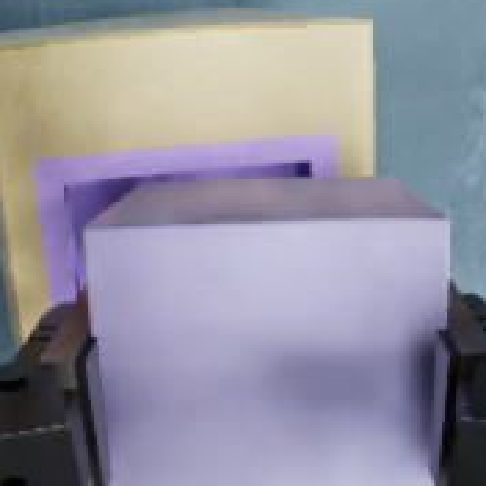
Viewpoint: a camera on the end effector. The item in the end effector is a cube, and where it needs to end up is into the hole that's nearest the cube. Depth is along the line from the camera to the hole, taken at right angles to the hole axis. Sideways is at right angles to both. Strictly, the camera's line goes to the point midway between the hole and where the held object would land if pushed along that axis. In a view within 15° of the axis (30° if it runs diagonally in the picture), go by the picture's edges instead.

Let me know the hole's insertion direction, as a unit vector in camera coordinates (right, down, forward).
[-0.20, -0.38, 0.90]

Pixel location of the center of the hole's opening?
[197, 288]

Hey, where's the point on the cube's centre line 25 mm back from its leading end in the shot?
[270, 340]

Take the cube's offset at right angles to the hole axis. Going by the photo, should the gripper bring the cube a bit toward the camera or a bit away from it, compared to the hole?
A bit toward the camera, 5 mm.

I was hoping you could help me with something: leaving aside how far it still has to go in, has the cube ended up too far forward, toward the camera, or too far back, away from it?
back

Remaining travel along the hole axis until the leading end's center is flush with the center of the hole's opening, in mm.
10 mm

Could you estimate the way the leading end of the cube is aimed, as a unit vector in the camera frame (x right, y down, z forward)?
[0.01, -0.28, 0.96]

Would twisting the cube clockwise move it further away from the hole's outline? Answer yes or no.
Yes

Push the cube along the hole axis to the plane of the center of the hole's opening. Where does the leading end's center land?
[260, 284]

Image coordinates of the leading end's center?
[270, 301]

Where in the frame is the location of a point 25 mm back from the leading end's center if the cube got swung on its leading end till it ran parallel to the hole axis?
[300, 354]

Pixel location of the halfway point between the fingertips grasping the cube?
[268, 332]

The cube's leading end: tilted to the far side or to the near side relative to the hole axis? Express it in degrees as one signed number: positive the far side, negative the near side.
10

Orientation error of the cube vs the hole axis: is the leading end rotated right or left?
Right

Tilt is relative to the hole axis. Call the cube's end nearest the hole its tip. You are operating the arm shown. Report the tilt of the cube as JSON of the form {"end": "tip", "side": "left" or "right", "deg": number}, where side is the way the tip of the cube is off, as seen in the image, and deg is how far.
{"end": "tip", "side": "right", "deg": 9}
